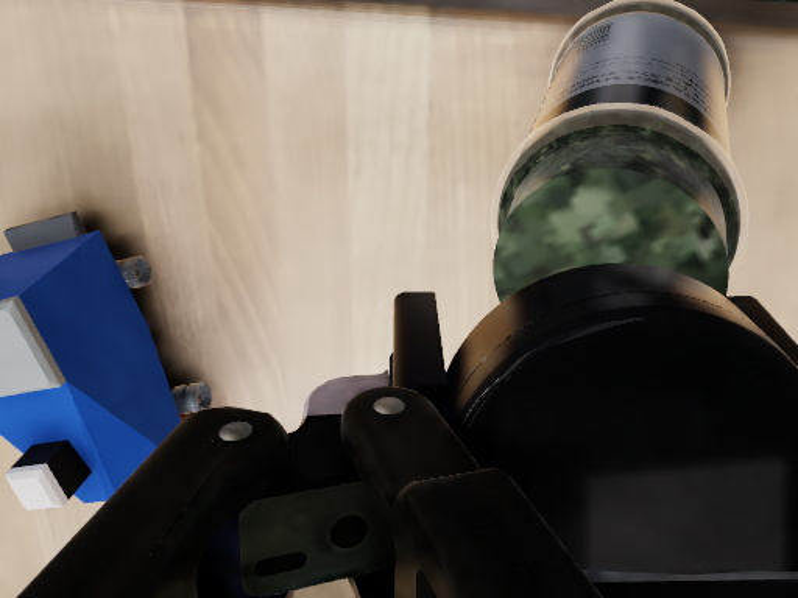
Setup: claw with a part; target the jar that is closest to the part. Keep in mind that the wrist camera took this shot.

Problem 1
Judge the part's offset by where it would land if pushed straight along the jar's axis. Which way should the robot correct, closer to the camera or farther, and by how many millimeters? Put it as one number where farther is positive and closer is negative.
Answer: -2.9 mm

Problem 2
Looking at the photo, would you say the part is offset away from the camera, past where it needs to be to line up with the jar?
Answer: Yes

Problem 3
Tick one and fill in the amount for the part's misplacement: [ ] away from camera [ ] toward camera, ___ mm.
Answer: Away from camera, 2.9 mm

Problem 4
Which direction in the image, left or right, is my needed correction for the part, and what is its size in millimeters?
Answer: Left, 3.3 mm

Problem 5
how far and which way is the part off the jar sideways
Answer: 3.3 mm right

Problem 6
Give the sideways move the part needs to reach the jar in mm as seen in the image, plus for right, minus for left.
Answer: -3.3 mm

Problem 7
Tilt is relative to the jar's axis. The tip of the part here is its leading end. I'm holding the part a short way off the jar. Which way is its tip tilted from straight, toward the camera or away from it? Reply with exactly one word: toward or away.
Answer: away

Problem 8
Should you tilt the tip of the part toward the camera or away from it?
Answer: toward

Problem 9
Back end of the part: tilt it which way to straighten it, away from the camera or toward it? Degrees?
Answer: Away from the camera, 13°

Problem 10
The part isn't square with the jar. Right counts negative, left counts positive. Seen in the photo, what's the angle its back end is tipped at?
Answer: -14°
